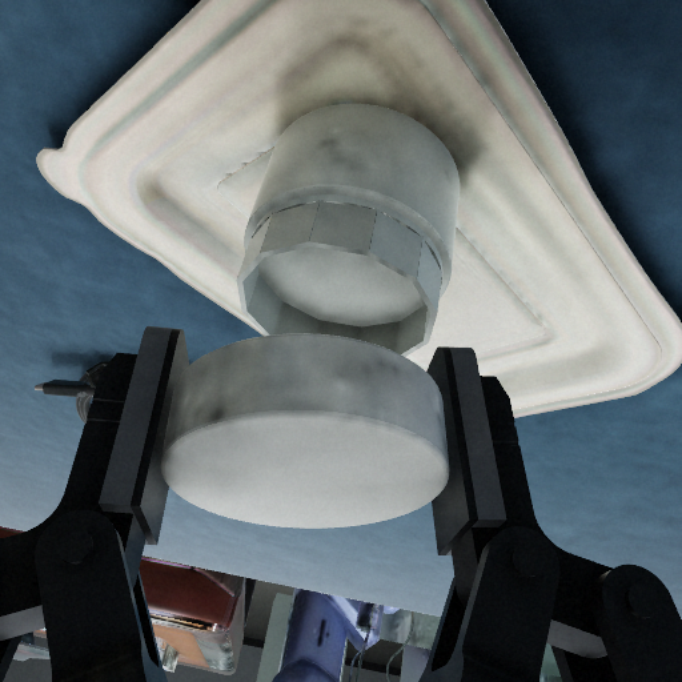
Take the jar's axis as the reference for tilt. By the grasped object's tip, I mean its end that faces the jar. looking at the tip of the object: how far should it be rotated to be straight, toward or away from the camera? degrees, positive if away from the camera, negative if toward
-3°

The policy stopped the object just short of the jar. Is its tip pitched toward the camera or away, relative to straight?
Its tip is pitched away from the camera.

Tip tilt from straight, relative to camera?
3° away from the camera.

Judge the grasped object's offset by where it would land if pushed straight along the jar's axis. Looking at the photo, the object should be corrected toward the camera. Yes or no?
No

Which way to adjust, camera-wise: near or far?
Far.

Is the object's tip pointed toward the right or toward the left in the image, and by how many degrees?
Toward the left, 9°

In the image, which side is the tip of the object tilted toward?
Left

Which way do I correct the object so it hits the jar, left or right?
right
